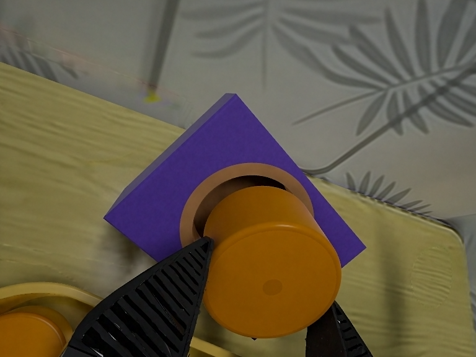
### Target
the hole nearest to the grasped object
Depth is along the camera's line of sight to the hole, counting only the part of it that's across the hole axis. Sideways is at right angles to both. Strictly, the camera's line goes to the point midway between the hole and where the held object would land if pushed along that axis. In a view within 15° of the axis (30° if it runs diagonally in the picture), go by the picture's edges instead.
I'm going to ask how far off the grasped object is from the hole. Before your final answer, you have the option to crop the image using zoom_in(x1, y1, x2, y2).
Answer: zoom_in(90, 117, 330, 357)
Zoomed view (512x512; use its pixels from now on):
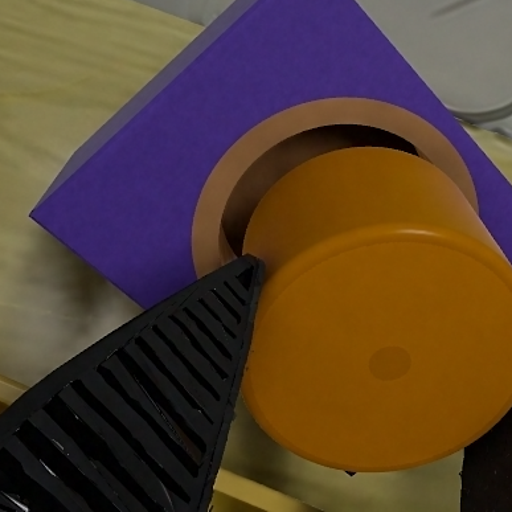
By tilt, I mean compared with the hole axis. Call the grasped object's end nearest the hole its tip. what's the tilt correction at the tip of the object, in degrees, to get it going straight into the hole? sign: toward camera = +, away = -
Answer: -2°
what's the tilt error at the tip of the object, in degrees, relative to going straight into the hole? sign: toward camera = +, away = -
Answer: +2°
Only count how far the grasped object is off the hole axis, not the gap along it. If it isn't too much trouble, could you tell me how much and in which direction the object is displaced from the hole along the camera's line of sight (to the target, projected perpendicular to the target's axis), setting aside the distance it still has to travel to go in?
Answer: 2.9 mm away from the camera
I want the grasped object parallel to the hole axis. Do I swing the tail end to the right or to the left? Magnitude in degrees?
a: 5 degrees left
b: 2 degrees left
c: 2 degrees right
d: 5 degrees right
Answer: d
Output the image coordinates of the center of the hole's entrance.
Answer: [339, 239]
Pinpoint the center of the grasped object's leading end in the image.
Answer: [359, 251]
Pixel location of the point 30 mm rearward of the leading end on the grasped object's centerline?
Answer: [383, 338]
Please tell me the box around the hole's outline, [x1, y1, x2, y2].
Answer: [218, 123, 454, 342]
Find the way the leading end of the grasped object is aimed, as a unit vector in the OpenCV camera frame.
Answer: [-0.08, -0.35, 0.93]
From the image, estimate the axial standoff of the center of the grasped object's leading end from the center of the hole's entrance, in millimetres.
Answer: 4.2 mm
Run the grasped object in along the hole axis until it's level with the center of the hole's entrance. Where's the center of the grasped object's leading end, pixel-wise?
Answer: [356, 243]
